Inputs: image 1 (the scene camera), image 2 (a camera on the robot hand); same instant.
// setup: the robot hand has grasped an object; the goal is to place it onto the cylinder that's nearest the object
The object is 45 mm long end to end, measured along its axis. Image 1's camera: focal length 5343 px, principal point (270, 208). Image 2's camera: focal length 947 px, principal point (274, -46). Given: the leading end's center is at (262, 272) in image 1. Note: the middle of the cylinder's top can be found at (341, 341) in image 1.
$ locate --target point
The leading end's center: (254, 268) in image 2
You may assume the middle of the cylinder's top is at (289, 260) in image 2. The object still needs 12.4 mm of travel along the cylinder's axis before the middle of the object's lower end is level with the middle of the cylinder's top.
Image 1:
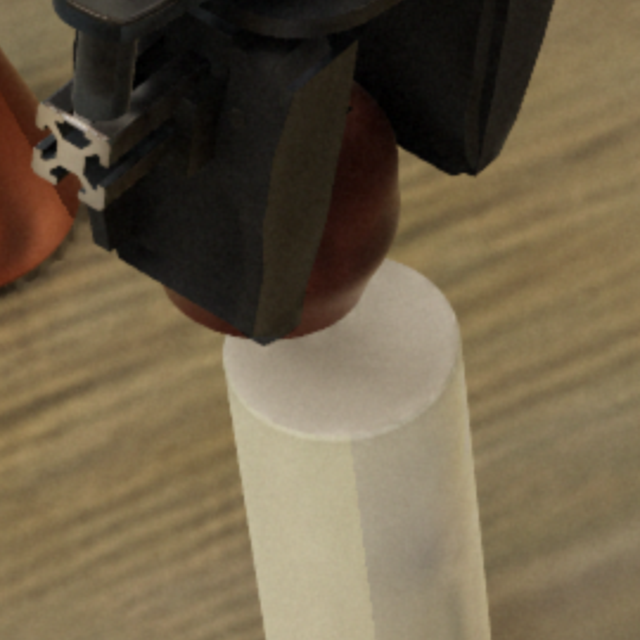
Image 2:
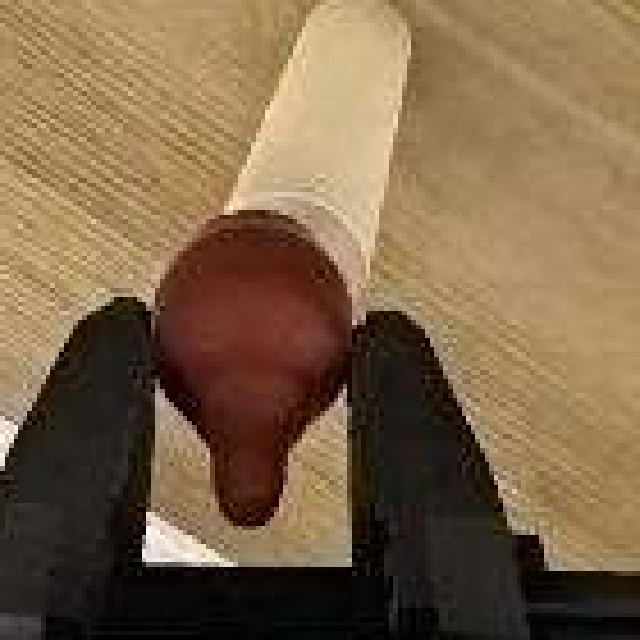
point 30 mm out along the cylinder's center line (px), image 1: (321, 183)
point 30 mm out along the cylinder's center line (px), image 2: (251, 387)
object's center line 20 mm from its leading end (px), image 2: (251, 360)
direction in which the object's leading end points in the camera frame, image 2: [0.00, -0.39, 0.92]
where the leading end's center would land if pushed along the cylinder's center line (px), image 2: (270, 223)
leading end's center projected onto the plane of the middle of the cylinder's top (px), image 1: (271, 335)
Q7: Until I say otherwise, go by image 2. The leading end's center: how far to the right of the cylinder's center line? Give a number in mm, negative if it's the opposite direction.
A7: -5.6
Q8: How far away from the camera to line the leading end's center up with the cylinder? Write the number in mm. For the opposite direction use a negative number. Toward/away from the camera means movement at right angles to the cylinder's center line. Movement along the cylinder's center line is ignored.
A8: +6.7
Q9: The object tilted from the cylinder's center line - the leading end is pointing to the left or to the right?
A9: left
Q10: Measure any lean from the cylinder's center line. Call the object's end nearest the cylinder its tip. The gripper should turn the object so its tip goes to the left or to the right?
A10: So the tip goes to the right.
